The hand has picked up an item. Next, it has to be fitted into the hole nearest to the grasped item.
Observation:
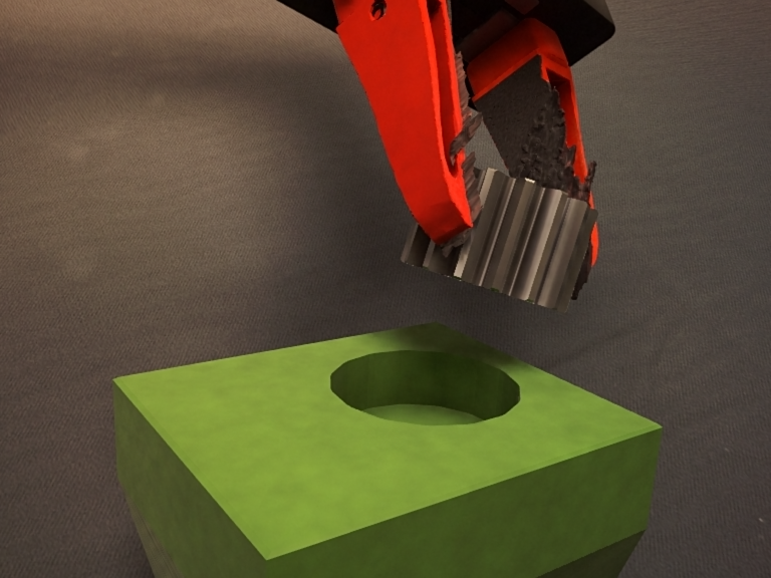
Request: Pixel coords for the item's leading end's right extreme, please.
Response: (565, 313)
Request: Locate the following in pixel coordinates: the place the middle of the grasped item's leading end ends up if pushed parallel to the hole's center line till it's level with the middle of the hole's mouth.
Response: (475, 357)
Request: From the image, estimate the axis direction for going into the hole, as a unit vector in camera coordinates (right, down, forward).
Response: [-0.05, 0.96, 0.27]
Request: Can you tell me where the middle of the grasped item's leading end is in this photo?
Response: (481, 287)
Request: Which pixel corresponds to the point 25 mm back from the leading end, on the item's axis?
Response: (512, 190)
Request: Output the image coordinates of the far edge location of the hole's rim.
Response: (430, 351)
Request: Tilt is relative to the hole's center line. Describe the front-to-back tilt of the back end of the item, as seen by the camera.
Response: Leaning away from the camera
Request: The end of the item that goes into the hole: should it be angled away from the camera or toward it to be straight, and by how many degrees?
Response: Away from the camera, 15°
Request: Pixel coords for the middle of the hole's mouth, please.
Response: (424, 383)
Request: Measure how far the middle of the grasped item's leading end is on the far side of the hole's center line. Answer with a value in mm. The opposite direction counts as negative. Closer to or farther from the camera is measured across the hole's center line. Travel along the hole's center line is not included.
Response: 20.1
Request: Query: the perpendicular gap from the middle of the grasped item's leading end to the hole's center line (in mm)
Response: 23.3 mm
